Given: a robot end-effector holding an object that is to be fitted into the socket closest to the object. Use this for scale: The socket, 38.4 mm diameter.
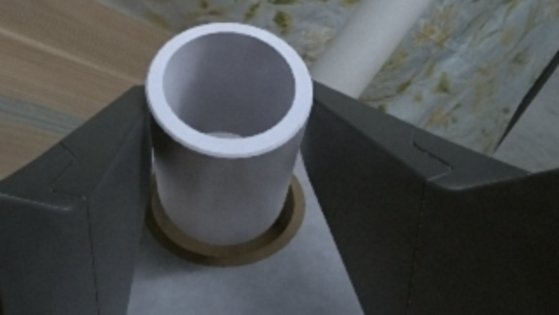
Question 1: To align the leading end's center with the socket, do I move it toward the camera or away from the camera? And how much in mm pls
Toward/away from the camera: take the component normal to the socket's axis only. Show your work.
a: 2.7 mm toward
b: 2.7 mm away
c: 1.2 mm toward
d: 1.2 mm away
Leading end at (221,177), socket at (222,195)
Gap along the axis ≈ 8.3 mm
Pushed straight in, it lands at (222,202)
Its miss has a component of 7.5 px toward the camera
Scale that way ≈ 2.8 px/mm
Offset = 7.5 / 2.8 = 2.7 mm
=> b

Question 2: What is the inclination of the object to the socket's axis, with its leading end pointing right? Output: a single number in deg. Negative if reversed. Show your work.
Leading end at (221,177)
30 mm back along its center line: (226,110)
If it were straight, that would be at (218,76)
The difference has a component of 6.8 px right
At about 4.39 px/mm, that's 6.8 / 4.39 = 1.5 mm
Its back end leans asin(1.5 / 30) = 3° that way, so its leading end points left
=> -3

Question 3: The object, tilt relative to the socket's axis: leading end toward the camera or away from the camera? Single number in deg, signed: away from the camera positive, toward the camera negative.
21
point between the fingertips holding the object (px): (215,103)
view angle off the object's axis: 27 degrees
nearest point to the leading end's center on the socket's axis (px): (222,170)
